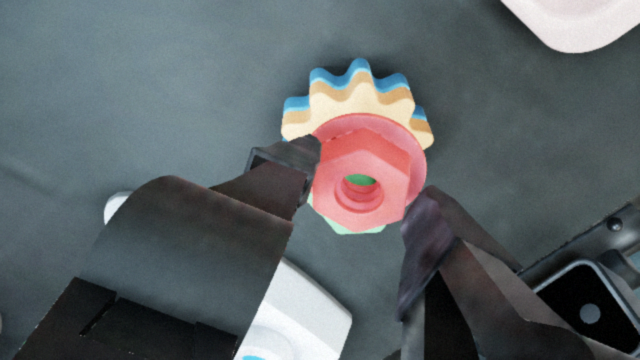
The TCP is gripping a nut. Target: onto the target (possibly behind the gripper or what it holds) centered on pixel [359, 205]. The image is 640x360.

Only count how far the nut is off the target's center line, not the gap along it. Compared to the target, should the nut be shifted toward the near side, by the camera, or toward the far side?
Toward the far side, 18.4 mm.
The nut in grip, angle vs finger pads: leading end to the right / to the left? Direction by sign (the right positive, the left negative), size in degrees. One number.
1
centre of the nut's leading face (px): (362, 166)
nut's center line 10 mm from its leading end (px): (359, 188)
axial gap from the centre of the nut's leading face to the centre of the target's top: 5.7 mm
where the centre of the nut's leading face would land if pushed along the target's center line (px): (361, 155)
